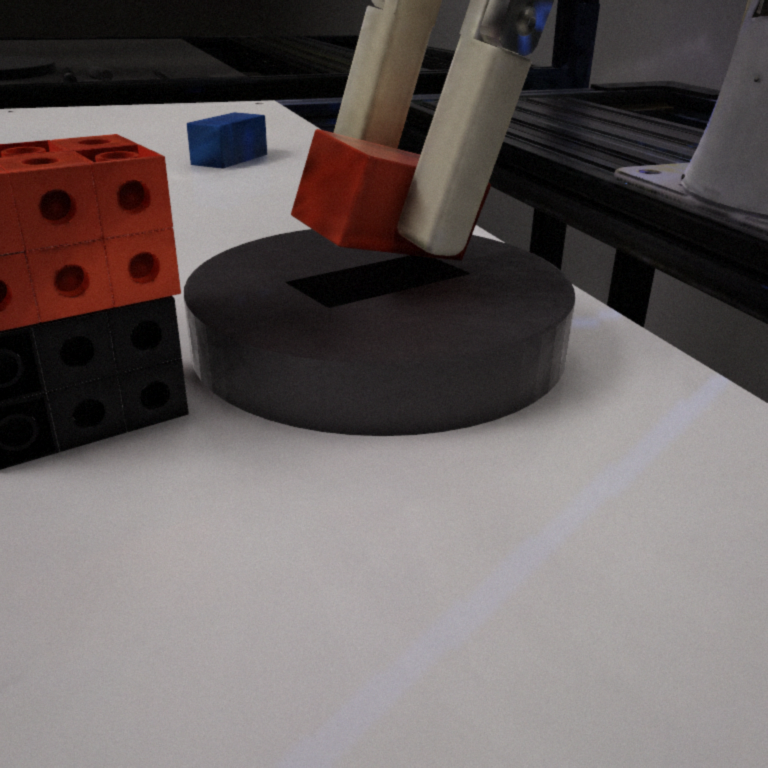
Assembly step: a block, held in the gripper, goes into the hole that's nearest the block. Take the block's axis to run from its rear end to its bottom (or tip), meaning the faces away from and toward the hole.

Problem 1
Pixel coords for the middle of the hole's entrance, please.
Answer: x=379, y=277
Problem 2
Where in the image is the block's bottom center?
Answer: x=380, y=239
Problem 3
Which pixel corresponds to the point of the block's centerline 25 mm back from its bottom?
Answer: x=403, y=169
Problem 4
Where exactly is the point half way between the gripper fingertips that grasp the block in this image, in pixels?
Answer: x=385, y=220
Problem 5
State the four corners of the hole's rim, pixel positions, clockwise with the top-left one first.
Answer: x=284, y=282, x=422, y=252, x=471, y=273, x=327, y=308
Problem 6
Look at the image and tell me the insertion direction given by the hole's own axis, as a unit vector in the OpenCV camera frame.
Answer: [-0.01, 0.88, 0.47]
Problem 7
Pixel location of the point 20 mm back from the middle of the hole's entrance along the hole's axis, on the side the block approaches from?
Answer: x=380, y=222
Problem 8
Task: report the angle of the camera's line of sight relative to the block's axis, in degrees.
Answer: 78°
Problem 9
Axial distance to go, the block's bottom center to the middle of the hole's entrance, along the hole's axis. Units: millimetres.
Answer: 14.1 mm
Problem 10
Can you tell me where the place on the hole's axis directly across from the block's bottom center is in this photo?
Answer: x=380, y=239
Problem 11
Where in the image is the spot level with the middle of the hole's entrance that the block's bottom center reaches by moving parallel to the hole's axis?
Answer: x=379, y=277
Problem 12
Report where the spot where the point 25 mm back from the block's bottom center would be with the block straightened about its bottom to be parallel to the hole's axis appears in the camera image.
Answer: x=380, y=166
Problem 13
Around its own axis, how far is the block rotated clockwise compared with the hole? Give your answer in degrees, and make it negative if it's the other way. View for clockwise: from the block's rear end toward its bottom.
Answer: -5
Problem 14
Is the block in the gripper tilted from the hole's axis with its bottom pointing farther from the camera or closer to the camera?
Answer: closer
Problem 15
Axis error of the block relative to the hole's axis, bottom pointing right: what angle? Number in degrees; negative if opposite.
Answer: -18
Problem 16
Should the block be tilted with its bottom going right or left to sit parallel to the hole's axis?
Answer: right
